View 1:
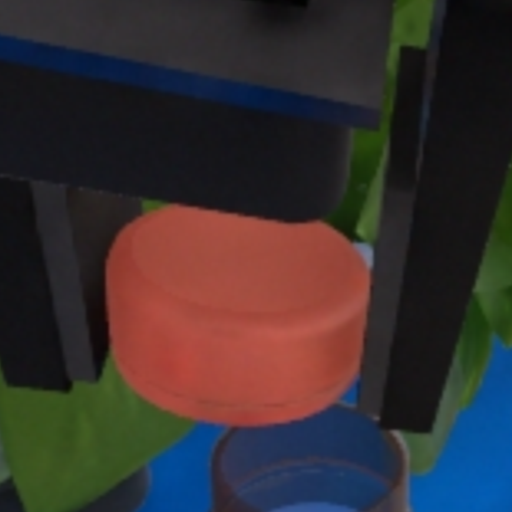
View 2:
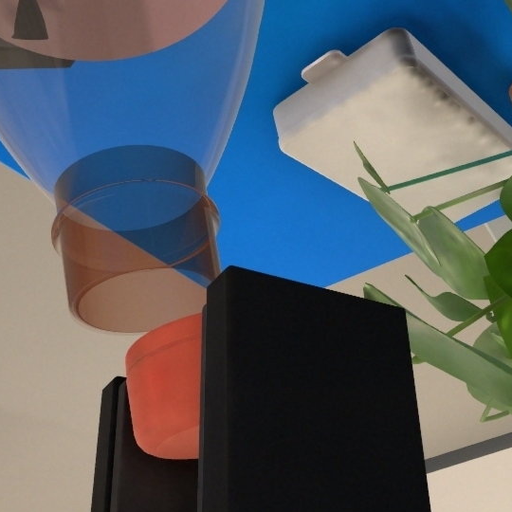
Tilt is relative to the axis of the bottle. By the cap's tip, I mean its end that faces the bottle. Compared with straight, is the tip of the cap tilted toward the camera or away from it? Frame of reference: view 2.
The tip is tilted 4° toward the camera.
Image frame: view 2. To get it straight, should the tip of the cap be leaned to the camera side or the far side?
Lean it 4° to the far side.
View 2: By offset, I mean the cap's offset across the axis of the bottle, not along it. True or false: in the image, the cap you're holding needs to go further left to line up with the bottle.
True
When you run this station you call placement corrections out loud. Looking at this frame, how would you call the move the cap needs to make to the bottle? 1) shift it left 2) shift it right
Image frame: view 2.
1
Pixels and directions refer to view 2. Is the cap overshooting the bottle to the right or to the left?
right
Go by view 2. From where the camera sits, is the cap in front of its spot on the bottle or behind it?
in front
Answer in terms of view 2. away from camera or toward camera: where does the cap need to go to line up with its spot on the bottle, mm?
away from camera, 5 mm
